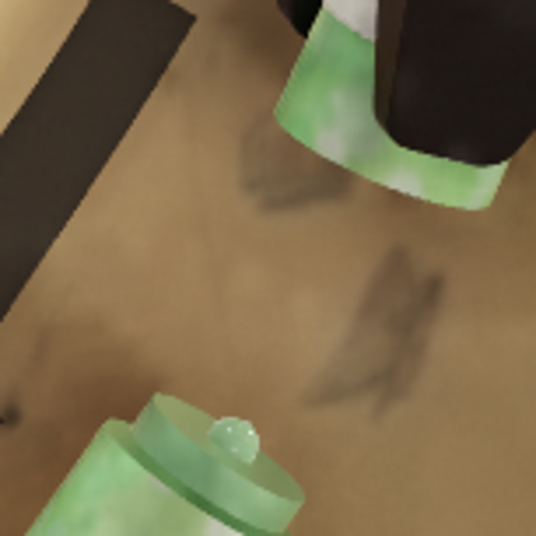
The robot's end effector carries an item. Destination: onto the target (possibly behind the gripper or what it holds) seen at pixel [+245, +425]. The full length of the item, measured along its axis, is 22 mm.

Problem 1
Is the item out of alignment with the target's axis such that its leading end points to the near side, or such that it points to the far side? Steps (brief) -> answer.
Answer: If it were straight, the item would be seen about 82° from end-on
It's seen about 77° from end-on
Its upper end leans 82 - 77 = 5° to the near side, so its leading end points to the far side
So: far side
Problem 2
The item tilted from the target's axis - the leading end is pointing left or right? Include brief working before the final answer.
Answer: Leading end at (382, 158)
10 mm back along its center line: (431, 45)
If it were straight, that would be at (452, 55)
The difference has a component of 22.3 px left
At about 12.6 px/mm, that's 22.3 / 12.6 = 1.8 mm
Its upper end leans asin(1.8 / 10) = 10° that way, so its leading end points right
So: right
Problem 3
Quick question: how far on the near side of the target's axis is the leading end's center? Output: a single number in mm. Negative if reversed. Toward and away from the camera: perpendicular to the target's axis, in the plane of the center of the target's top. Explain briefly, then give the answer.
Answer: Leading end at (382, 158), target at (245, 425)
Gap along the axis ≈ 23.8 mm
Pushed straight on, it lands at (218, 399)
Its miss has a component of 6.0 px to the far side
Scale that way ≈ 2.42 px/mm
Offset = 6.0 / 2.42 = 2.5 mm
So: -2.5
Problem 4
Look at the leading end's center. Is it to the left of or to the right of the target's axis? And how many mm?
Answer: 3.0 mm left
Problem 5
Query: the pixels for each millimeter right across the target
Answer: 12.5
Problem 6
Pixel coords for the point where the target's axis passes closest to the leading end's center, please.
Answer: (410, 182)
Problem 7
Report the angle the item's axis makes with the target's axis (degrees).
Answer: 11
